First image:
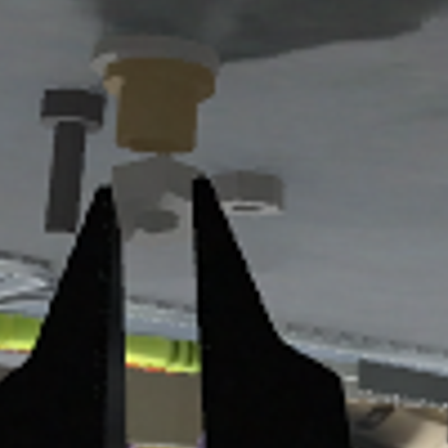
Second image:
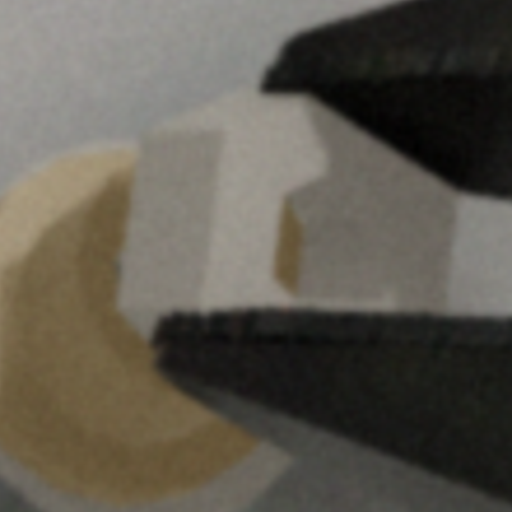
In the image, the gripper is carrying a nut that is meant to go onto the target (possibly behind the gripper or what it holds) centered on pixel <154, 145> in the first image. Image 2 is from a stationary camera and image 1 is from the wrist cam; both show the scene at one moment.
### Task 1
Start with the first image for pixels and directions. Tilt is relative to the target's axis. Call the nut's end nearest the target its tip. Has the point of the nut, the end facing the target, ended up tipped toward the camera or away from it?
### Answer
Away from it

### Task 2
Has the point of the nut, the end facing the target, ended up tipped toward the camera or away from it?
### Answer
Away from it

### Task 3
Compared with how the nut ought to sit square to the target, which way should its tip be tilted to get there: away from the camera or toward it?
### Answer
Toward it

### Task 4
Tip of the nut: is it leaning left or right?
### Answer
Left.
